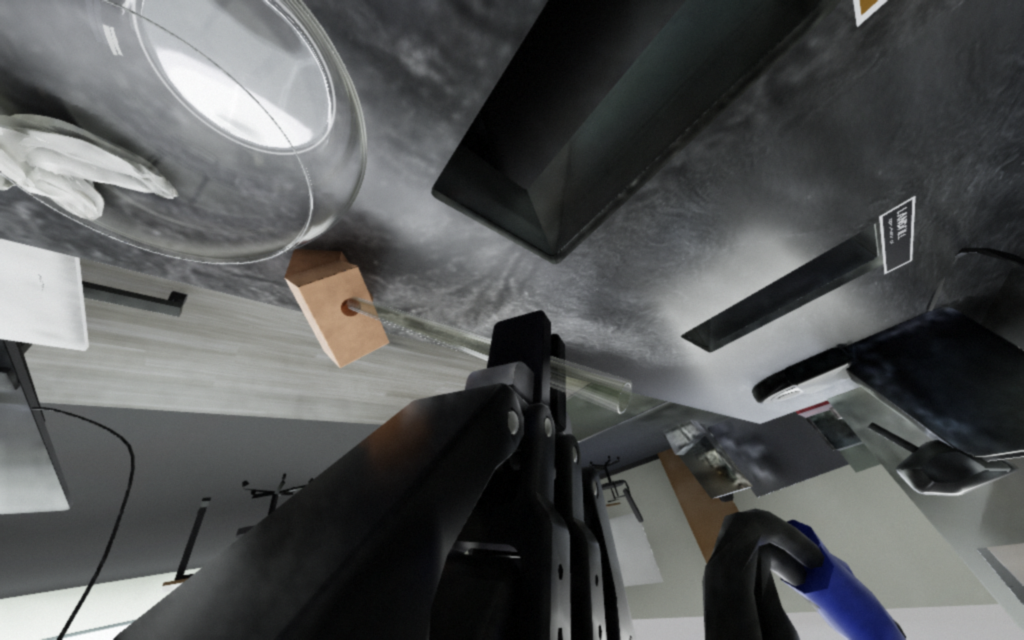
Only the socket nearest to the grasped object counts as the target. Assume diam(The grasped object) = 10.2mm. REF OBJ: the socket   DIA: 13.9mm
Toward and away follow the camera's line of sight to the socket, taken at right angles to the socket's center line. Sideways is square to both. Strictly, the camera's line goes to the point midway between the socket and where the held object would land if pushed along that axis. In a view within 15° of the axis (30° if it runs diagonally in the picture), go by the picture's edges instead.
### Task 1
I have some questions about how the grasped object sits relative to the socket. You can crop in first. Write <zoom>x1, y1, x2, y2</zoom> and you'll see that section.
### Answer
<zoom>290, 260, 390, 360</zoom>
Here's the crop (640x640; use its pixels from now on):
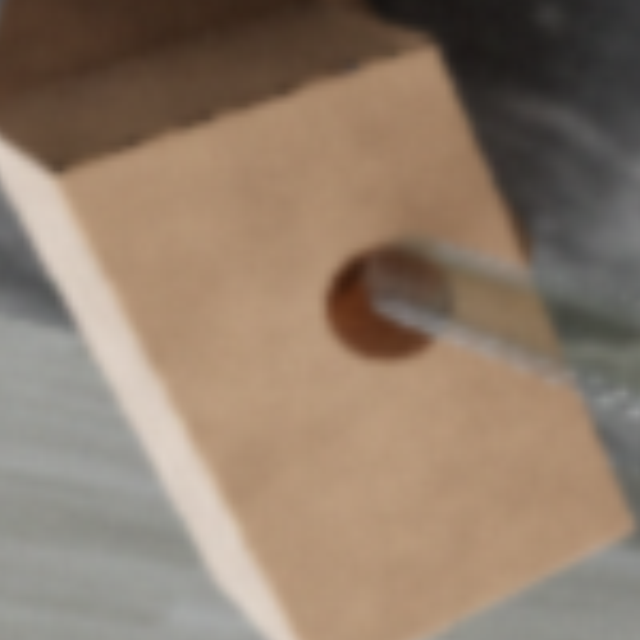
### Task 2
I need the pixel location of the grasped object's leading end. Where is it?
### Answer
[408, 277]
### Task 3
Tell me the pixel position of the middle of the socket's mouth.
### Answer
[391, 303]
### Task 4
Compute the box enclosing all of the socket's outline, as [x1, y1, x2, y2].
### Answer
[325, 244, 453, 361]
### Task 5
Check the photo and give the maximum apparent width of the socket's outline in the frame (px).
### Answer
129 px
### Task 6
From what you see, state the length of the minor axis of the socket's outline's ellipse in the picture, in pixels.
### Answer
116 px
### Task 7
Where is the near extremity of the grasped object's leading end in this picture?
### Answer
[368, 254]
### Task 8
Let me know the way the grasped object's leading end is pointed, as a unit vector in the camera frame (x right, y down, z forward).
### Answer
[-0.72, -0.17, 0.67]
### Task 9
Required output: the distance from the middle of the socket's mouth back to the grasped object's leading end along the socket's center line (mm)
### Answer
0.9 mm
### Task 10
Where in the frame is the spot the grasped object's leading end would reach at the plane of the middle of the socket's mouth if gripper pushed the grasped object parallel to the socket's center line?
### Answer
[405, 275]
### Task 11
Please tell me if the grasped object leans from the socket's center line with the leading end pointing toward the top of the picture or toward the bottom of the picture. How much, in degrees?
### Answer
Down, 4 deg
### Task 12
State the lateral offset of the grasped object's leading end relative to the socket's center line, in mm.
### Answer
3.6 mm
